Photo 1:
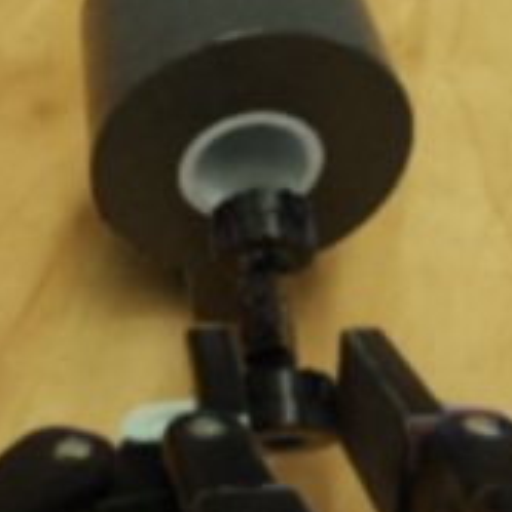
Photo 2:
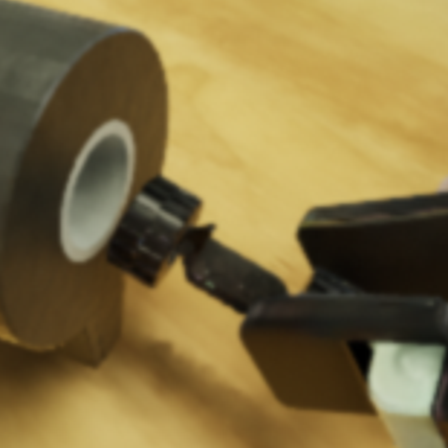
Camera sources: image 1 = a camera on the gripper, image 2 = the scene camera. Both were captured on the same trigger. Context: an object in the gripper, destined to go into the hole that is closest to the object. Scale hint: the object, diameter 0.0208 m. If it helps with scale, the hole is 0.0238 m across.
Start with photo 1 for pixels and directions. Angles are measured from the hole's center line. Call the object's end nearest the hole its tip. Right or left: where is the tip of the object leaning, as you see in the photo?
right
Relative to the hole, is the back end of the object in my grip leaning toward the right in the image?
No
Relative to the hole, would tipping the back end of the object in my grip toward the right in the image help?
Yes
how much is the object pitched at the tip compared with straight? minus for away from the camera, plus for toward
+14°
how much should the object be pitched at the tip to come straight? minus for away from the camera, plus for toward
-14°
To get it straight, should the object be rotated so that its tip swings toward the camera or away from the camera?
Away from the camera
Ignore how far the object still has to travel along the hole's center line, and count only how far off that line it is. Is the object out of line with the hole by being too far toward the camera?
No
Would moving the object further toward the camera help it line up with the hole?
Yes
